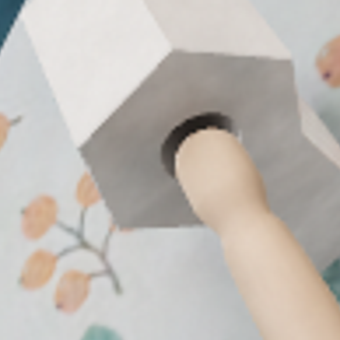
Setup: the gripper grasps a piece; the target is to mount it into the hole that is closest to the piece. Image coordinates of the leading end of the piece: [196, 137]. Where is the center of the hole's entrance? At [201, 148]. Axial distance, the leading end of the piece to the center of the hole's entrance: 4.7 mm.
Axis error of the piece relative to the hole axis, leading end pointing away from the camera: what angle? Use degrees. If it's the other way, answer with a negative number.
-15
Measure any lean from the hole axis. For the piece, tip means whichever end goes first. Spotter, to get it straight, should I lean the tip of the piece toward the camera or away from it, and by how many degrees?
Away from the camera, 15°
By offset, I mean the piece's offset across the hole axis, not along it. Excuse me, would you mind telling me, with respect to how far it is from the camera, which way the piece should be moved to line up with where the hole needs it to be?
Farther from the camera
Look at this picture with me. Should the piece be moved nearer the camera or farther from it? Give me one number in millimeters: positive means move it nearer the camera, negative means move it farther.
-8 mm
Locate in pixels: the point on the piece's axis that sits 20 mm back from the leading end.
[239, 214]
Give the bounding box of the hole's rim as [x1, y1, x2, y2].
[160, 113, 241, 181]
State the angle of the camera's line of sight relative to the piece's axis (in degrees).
60
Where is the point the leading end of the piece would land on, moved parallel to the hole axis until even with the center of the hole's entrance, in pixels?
[188, 123]
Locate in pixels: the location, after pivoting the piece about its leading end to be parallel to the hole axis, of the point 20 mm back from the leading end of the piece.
[233, 201]
